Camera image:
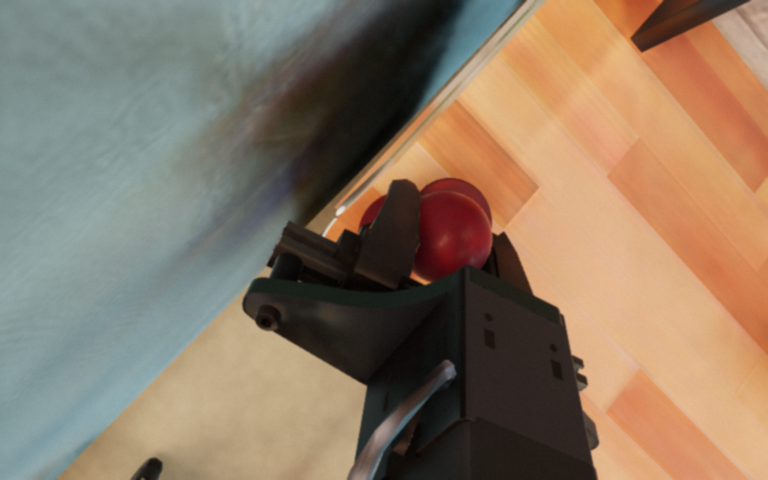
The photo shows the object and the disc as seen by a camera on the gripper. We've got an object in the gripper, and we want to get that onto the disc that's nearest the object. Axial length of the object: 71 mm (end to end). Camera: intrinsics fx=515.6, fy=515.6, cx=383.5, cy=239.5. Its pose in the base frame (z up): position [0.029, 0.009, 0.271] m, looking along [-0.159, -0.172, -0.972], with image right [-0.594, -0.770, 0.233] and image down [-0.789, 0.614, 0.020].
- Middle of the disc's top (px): (451, 222)
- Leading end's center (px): (401, 236)
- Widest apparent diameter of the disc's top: 89 px
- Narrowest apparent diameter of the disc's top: 84 px
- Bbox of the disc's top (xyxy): [408, 177, 493, 266]
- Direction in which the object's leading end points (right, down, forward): [-0.23, -0.02, 0.97]
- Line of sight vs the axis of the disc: 21°
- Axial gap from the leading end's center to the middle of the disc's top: 1 mm
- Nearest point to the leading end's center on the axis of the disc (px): (452, 222)
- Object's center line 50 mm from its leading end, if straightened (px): (440, 238)
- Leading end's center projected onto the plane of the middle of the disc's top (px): (400, 236)
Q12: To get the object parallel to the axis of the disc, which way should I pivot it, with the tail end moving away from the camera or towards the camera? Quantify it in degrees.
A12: 0°
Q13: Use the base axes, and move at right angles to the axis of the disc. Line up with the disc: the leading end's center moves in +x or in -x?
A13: -x
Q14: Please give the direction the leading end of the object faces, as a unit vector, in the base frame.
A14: [0.00, 0.00, -1.00]
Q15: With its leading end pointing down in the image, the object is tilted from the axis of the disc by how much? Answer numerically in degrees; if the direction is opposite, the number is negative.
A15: 0
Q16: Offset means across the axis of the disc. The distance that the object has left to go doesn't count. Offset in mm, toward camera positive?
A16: 24 mm
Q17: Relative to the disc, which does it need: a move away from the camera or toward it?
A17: away
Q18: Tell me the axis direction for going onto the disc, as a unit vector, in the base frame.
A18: [0.00, 0.00, -1.00]
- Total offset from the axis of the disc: 24 mm
